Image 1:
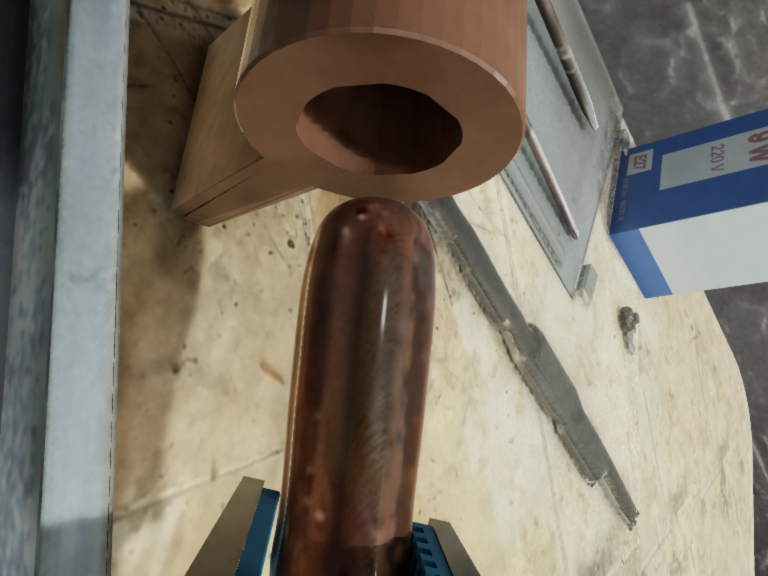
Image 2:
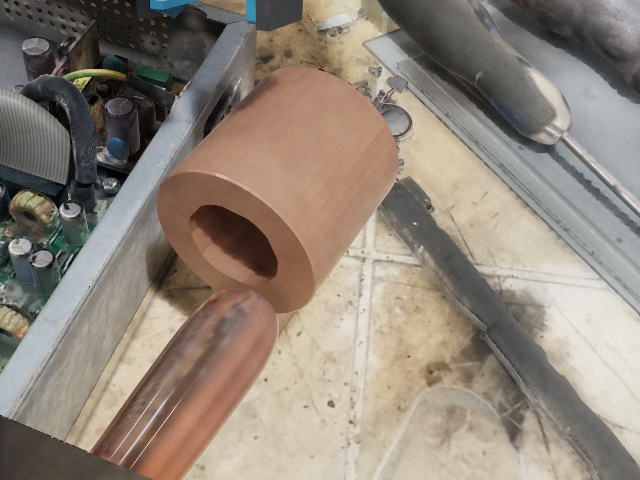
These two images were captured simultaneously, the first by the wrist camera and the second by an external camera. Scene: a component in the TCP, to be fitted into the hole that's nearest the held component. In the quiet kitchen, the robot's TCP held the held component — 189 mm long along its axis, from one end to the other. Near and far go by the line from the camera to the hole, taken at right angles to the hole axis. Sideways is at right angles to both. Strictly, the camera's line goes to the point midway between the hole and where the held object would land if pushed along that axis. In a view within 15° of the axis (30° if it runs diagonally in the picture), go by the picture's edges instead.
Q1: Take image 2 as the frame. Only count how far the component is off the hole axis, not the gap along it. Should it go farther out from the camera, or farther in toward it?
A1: Farther in toward the camera, 5.3 mm.
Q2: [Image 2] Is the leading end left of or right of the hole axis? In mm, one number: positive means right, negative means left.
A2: 14.6
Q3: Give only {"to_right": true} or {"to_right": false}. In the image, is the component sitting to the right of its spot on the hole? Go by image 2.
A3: {"to_right": true}
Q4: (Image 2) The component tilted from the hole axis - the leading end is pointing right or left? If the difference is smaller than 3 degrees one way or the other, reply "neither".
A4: neither
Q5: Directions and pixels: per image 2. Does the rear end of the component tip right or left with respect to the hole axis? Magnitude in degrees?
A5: right, 0.6 degrees
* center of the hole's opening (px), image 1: x=378, y=135
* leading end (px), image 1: x=376, y=206
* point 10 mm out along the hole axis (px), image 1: x=373, y=185
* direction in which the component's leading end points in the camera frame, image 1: [0.09, -0.94, 0.32]
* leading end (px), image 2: x=257, y=303
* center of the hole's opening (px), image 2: x=232, y=246
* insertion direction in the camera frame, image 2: [0.49, -0.65, 0.59]
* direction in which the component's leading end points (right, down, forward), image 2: [0.48, -0.66, 0.58]
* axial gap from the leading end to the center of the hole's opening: 6.0 mm
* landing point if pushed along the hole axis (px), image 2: x=268, y=288
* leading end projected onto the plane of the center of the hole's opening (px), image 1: x=379, y=179
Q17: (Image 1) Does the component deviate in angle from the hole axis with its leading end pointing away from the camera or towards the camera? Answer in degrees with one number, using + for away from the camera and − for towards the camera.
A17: -0.7
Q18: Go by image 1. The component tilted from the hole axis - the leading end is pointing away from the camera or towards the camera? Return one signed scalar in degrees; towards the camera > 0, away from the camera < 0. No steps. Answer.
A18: 0.7
